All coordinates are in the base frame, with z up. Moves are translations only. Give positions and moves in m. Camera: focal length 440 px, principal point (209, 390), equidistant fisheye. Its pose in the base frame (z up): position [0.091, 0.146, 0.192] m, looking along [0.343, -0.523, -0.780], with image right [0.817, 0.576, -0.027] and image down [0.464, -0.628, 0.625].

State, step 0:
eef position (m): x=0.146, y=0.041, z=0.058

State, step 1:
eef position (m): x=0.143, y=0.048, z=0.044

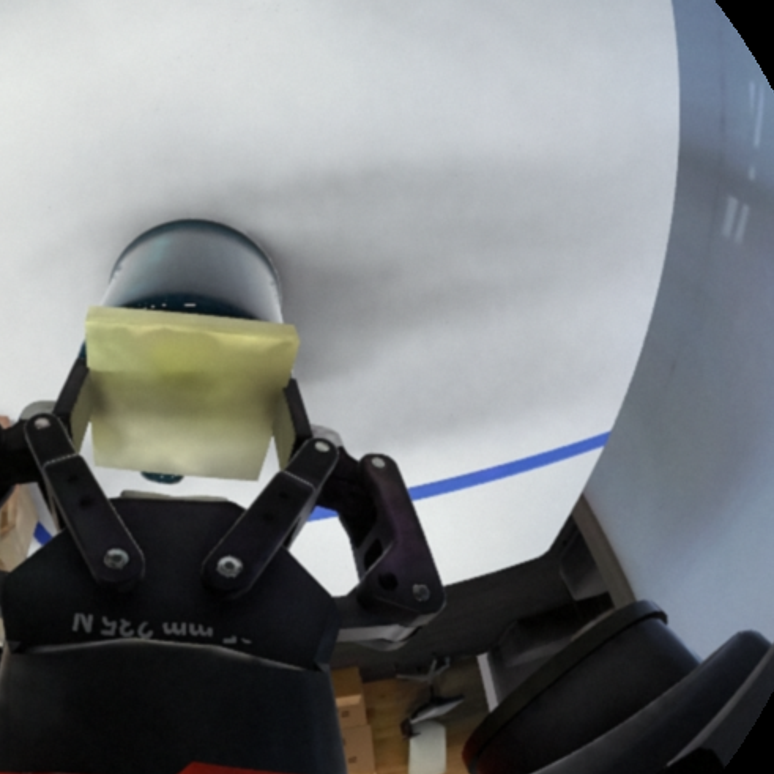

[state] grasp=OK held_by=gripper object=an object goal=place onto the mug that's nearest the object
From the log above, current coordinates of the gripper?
x=0.143, y=0.048, z=0.044
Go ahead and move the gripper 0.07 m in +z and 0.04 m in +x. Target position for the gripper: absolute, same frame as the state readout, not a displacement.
x=0.183, y=0.048, z=0.114
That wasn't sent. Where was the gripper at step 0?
x=0.146, y=0.041, z=0.058
